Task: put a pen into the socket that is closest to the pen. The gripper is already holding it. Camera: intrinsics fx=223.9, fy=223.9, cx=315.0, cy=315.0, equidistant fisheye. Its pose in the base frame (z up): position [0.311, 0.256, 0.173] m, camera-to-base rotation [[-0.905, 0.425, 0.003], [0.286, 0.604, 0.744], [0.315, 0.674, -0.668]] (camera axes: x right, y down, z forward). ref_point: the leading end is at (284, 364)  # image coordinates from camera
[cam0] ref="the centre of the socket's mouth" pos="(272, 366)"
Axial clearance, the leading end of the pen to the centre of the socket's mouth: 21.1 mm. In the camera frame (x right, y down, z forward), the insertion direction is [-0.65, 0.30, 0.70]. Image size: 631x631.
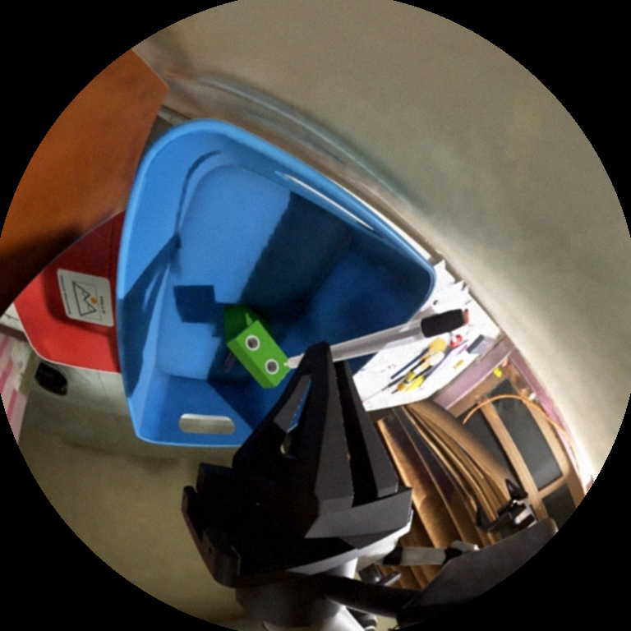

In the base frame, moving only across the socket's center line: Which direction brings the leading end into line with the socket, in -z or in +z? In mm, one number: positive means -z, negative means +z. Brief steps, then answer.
Move down in the image ≈ -0.6 mm, along [0.18, 0.51, 0.84]
Move away from the camera ≈ 2.4 mm, along [-0.67, 0.69, -0.27]
z: -0.6 × 0.84 + 2.4 × -0.27 = -1.2 mm
Answer: 1.2

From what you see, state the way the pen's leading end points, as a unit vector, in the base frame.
[0.70, 0.53, -0.48]

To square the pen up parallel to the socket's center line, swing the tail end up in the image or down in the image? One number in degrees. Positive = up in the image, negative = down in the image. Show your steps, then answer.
Leading end at (284, 364)
50 mm back along its center line: (336, 352)
If it were straight, that would be at (337, 351)
The difference has a component of 0.9 px down in the image
At about 1.94 px/mm, that's 0.9 / 1.94 = 0.5 mm
Its tail end leans asin(0.5 / 50) = 1° that way, so its leading end points up in the image
Answer: 1

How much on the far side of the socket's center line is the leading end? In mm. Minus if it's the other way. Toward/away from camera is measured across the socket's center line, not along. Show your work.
Leading end at (284, 364), socket at (272, 366)
Gap along the axis ≈ 21.1 mm
Pushed straight in, it lands at (269, 368)
Its miss has a component of 2.7 px toward the camera
Scale that way ≈ 1.13 px/mm
Offset = 2.7 / 1.13 = 2.4 mm
Answer: -2.4

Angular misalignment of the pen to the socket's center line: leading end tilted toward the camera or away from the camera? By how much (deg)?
1 degree away

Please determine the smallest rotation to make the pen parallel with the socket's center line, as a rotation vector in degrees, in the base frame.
[0, -1, -1]
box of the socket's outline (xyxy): [266, 360, 277, 372]
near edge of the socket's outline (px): (266, 367)
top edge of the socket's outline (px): (270, 360)
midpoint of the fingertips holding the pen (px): (325, 347)
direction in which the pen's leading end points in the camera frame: [-0.63, 0.29, 0.72]
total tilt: 1 degree
